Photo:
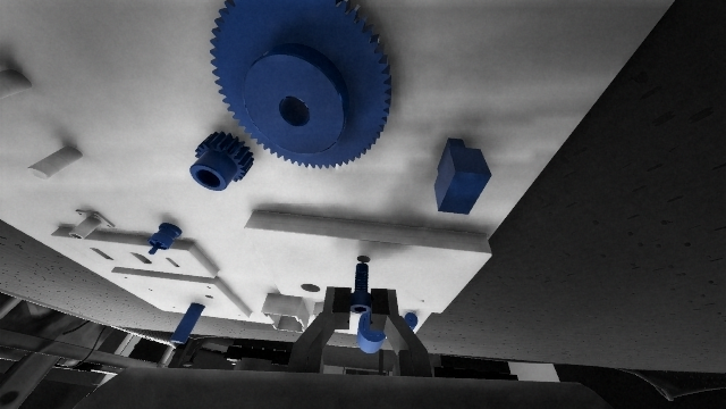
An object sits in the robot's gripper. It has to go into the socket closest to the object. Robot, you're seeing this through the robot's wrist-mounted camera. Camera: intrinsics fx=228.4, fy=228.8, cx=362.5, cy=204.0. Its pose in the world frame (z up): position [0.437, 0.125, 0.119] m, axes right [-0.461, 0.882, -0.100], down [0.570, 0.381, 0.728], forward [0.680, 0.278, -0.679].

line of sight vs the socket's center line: 61 deg
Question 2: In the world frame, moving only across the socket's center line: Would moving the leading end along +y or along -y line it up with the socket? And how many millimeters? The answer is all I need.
0.2 mm -y
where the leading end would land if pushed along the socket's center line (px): (362, 260)
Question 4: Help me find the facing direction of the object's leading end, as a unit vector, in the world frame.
[0.10, -0.02, -0.99]
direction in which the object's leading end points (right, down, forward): [0.03, -0.68, 0.74]
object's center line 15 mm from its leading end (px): (361, 287)
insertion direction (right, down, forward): [0.10, -0.73, 0.68]
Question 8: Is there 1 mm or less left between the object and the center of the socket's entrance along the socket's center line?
no
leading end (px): (362, 265)
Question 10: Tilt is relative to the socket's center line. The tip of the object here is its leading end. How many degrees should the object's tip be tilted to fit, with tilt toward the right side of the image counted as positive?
4°
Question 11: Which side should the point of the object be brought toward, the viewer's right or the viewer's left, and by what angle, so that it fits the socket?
The viewer's right, 4°
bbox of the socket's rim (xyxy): [357, 255, 370, 262]
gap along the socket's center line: 3.9 mm
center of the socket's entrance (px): (363, 259)
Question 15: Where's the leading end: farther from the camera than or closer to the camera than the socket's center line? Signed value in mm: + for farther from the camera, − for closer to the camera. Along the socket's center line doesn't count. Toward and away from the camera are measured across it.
1.6
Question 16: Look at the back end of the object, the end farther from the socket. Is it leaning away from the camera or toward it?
Toward it
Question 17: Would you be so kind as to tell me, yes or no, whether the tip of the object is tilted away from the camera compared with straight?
Yes
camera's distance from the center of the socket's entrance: 15.6 cm
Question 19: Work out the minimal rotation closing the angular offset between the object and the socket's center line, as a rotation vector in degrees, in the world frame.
[1, 6, 0]
